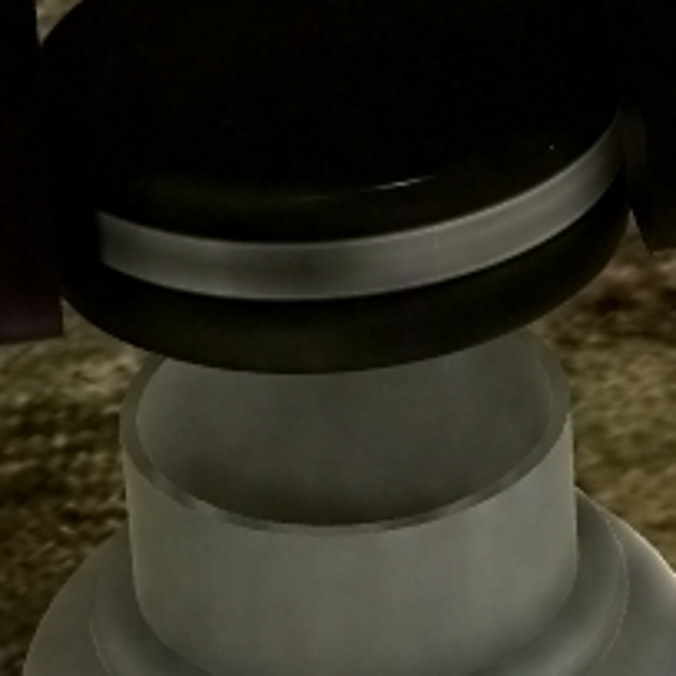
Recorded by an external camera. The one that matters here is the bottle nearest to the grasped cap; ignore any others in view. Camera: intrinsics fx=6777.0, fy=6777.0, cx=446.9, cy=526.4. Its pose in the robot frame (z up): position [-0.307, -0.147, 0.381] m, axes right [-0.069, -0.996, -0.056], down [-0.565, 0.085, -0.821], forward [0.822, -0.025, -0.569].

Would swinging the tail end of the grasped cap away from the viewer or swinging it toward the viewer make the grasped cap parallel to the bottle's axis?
Toward

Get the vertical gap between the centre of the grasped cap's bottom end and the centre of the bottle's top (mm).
17 mm

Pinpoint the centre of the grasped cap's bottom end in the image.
(337, 232)

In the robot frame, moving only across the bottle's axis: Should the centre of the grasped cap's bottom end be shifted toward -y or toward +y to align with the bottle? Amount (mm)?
0 mm

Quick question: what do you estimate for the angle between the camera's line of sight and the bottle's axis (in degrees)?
56.4°

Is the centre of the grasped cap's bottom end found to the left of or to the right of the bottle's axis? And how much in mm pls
0 mm

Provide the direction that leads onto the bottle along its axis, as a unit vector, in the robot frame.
[0.00, 0.00, -1.00]

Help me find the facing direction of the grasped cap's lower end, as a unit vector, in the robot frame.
[-0.07, -0.01, -1.00]

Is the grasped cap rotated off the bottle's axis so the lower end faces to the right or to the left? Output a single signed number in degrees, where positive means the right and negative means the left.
+0.7

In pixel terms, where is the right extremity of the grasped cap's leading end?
(629, 207)

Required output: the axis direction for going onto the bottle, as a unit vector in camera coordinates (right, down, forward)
[0.06, 0.82, 0.57]

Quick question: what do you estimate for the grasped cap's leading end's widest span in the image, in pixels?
587 px

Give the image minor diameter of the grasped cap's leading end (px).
279 px

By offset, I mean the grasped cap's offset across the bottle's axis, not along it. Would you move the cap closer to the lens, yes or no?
No

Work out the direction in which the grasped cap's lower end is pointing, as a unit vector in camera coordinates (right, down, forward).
[0.07, 0.86, 0.51]

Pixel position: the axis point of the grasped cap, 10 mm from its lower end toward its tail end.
(325, 102)

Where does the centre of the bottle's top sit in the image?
(344, 406)

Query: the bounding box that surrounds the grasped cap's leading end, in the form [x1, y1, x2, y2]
[45, 97, 629, 378]
